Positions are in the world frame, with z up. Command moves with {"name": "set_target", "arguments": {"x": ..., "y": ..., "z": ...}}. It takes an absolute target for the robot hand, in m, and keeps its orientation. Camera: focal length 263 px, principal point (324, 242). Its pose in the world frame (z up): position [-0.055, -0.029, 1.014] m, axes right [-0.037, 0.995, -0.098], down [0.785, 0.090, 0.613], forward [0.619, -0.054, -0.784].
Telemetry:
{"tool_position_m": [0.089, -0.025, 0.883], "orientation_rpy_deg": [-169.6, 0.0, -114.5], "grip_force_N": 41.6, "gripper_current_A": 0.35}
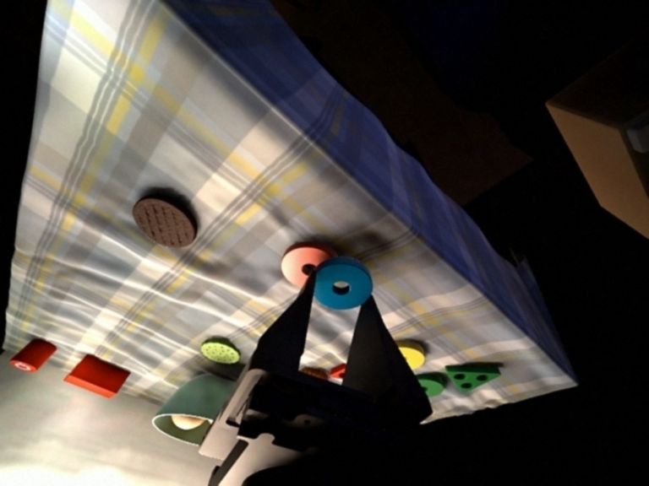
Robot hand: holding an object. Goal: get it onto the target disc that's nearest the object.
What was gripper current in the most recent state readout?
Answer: 0.35 A

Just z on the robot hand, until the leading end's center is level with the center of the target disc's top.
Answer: {"name": "set_target", "arguments": {"x": 0.089, "y": -0.025, "z": 0.877}}
